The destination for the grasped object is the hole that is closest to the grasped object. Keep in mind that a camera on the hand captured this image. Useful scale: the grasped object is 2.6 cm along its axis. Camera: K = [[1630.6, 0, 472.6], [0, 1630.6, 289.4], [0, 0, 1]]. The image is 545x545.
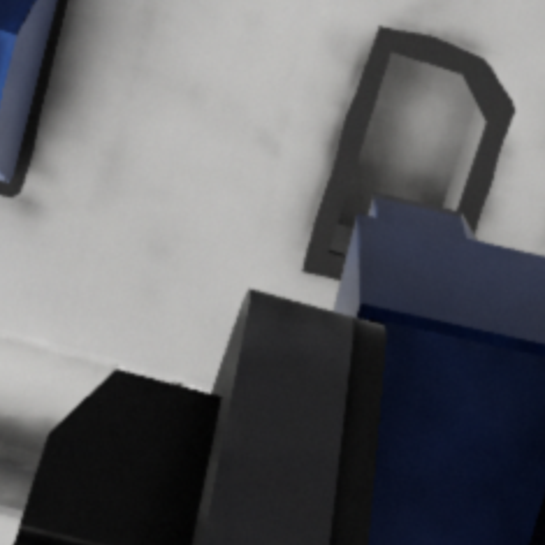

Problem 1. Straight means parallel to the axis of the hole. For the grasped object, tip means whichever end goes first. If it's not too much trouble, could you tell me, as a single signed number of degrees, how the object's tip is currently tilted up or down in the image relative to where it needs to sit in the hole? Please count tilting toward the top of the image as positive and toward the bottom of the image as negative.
+2°
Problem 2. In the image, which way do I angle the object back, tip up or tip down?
Tip down
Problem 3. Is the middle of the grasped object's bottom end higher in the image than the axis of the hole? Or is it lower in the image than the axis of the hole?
lower
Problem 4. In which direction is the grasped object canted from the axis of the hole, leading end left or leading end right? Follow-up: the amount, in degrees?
0 degrees
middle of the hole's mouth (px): (413, 170)
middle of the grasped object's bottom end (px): (408, 330)
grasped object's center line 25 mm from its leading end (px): (426, 512)
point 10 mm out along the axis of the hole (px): (418, 200)
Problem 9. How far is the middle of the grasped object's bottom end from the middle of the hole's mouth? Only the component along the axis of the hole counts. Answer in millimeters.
Hard to tell from nearly end-on: roughly 30 to 45 mm. A look from the side would help.
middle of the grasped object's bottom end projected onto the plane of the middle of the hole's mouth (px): (392, 193)
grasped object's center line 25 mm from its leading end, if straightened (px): (426, 494)
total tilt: 2 degrees
